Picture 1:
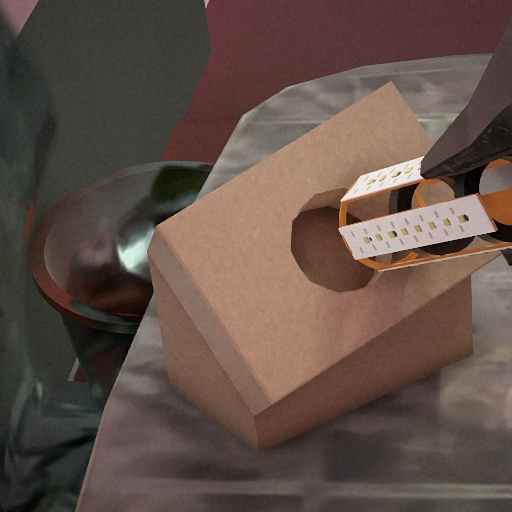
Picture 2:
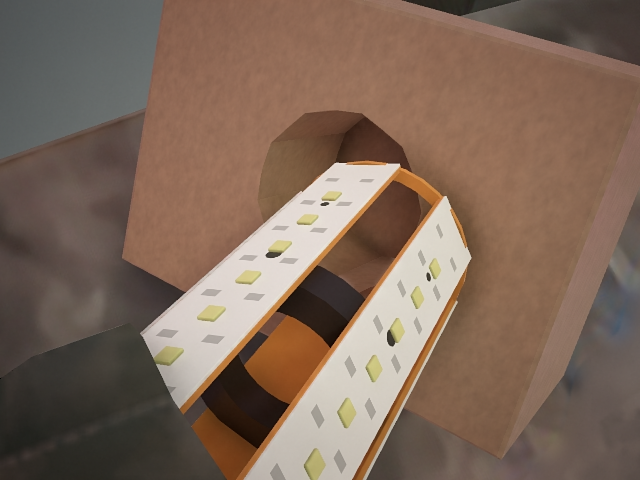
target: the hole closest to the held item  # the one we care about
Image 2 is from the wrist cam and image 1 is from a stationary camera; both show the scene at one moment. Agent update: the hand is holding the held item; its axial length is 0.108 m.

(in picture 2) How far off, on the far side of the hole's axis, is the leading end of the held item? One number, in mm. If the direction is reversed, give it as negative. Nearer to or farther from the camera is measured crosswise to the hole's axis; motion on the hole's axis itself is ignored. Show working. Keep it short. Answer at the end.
Picture 2: leading end at [376, 248], hole at [334, 202]
Picture 1: leading end at [383, 221], hole at [342, 240]
Let g be the gap along the axis, d the offset away from picture 2's camera, and s the offset downward in picture 2
s ≈ 12.4 mm
In picture 2 it looks -6.0 mm out along the axis: 0.52 g + 0.85 d - 0.06 s = -6.0
In picture 1 it looks 16.7 mm out along the axis: 0.25 g - 0.87 d + 0.42 s = 16.7
Solving: g = 7.8 mm, d = -11.0 mm
Final answer: -11.0
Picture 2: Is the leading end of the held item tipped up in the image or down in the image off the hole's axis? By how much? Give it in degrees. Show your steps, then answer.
Leading end at [376, 248]
50 mm back along its center line: [269, 384]
If it were straight, that would be at [232, 309]
The difference has a component of 83.9 px down in the image
At about 6.37 px/mm, that's 83.9 / 6.37 = 13.2 mm
Its tail end leans asin(13.2 / 50) = 15° that way, so its leading end points up in the image
Final answer: up, 15 degrees
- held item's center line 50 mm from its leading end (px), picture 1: [444, 206]
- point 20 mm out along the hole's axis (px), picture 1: [351, 230]
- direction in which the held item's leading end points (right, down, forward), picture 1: [-0.38, 0.09, 0.92]
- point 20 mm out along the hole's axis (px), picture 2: [285, 216]
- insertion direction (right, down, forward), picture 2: [0.51, -0.18, 0.84]
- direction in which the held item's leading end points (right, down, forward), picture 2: [0.40, -0.42, 0.81]
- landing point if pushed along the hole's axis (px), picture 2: [392, 241]
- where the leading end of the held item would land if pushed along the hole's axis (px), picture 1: [379, 225]
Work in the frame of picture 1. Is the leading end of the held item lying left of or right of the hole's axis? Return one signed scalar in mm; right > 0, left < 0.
15.2
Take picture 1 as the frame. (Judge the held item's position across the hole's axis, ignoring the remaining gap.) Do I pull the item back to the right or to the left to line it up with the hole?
left
